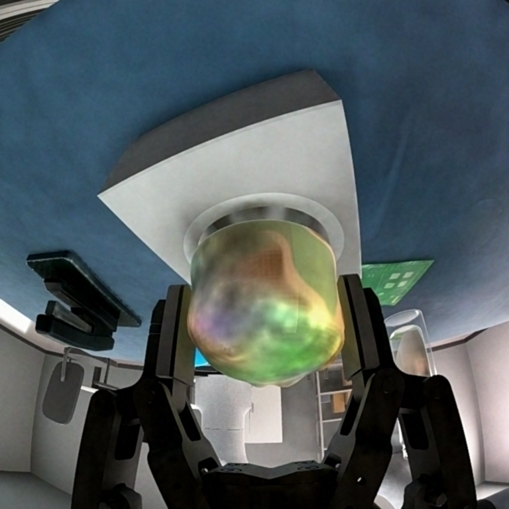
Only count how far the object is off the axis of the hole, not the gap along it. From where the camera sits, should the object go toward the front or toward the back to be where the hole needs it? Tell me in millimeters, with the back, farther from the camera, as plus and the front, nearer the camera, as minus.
+4 mm
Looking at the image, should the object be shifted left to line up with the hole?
No
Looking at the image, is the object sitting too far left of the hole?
Yes
